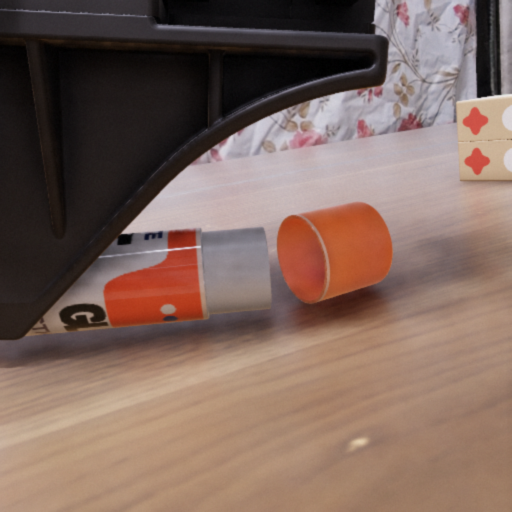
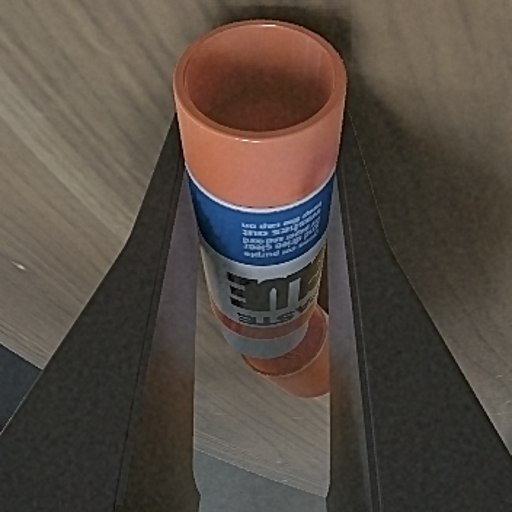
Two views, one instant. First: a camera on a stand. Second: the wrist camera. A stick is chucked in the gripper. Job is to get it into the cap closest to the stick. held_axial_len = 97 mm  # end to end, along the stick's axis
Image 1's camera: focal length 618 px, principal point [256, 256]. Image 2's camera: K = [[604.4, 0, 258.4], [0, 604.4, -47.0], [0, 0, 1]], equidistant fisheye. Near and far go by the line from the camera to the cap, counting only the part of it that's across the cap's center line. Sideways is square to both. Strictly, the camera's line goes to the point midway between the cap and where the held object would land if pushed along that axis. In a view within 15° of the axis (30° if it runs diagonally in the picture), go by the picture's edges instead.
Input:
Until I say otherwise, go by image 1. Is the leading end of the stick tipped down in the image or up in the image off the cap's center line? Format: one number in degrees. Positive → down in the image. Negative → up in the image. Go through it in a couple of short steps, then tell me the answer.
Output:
Leading end at [266, 267]
50 mm back along its center line: [93, 282]
If it were straight, that would be at [98, 311]
The difference has a component of 30.8 px up in the image
At about 3.68 px/mm, that's 30.8 / 3.68 = 8.4 mm
Its back end leans asin(8.4 / 50) = 10° that way, so its leading end points down in the image
=> 10

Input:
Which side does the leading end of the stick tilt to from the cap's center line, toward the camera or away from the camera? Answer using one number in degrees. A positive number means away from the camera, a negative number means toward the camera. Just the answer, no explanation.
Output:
-23

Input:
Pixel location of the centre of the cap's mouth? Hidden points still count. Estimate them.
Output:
[300, 259]

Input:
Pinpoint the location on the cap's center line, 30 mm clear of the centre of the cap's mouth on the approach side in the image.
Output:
[210, 283]

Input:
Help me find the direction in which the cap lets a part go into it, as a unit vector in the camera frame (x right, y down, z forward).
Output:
[0.87, -0.22, 0.45]

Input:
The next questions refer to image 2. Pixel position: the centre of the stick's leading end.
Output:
[264, 319]

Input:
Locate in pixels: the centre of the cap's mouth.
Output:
[281, 333]

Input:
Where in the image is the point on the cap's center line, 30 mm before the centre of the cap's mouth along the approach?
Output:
[233, 290]

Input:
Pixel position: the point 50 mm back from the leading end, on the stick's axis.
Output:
[262, 230]

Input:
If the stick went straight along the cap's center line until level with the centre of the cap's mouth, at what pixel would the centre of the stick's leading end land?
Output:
[281, 334]

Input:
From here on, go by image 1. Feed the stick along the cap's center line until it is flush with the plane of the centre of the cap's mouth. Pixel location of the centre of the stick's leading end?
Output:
[300, 258]

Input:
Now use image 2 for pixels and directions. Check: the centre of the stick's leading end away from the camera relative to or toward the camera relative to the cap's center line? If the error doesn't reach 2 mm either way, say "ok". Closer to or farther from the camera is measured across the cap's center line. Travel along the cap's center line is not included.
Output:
ok
